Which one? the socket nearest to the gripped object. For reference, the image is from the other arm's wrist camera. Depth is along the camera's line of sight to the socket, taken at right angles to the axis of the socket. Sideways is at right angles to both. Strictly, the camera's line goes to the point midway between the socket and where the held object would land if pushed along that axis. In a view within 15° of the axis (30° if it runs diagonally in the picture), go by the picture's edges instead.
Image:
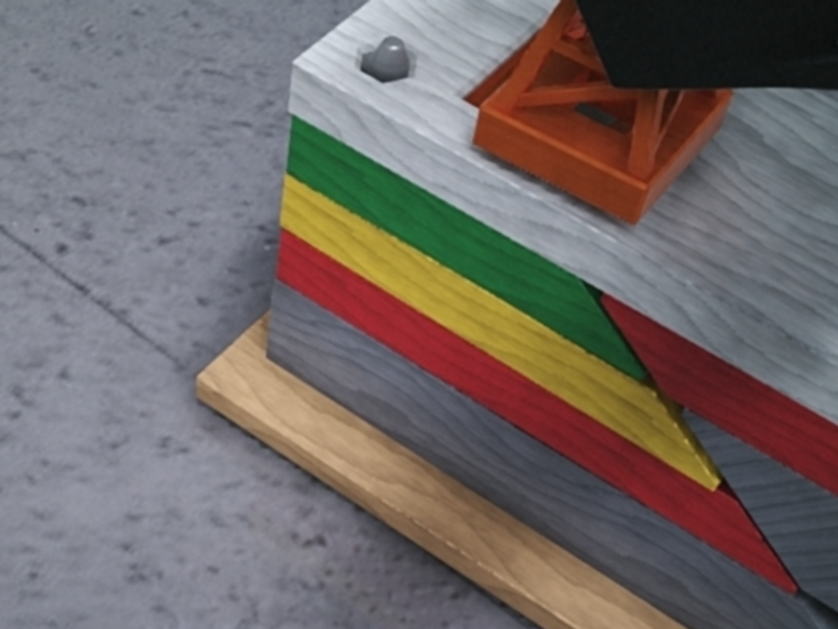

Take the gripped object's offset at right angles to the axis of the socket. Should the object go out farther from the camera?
Yes
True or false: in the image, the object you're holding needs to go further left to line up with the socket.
True
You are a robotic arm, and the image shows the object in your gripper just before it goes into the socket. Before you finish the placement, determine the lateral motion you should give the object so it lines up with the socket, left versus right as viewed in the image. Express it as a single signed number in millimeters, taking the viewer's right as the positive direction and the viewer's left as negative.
-4 mm
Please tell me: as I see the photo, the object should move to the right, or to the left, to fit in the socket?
To the left
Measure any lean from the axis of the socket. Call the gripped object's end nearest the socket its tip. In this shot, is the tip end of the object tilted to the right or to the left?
It's tilted to the right.
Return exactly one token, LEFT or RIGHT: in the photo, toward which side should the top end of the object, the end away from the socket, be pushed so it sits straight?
RIGHT
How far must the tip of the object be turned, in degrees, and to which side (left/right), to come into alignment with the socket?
2 degrees, left
